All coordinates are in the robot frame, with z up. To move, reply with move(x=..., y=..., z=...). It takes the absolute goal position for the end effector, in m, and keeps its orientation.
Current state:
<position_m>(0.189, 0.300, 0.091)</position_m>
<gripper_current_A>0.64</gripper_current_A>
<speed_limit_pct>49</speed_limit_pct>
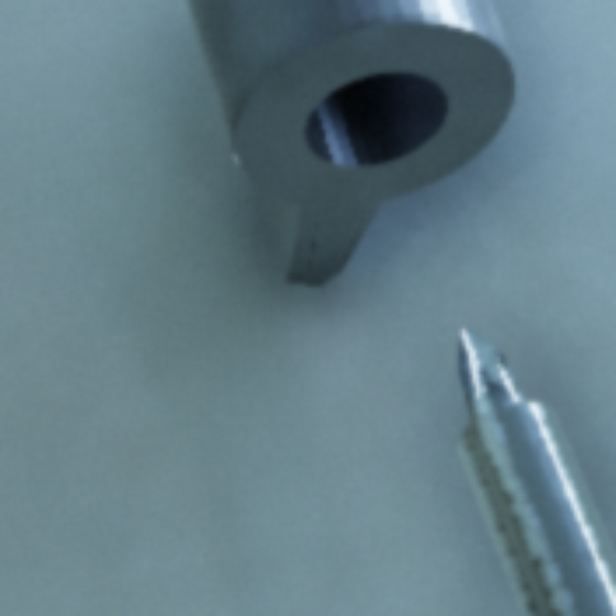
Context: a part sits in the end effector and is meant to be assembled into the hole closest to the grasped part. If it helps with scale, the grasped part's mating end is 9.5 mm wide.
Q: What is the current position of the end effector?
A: (0.189, 0.300, 0.091)

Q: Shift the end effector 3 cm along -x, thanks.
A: move(x=0.159, y=0.300, z=0.091)
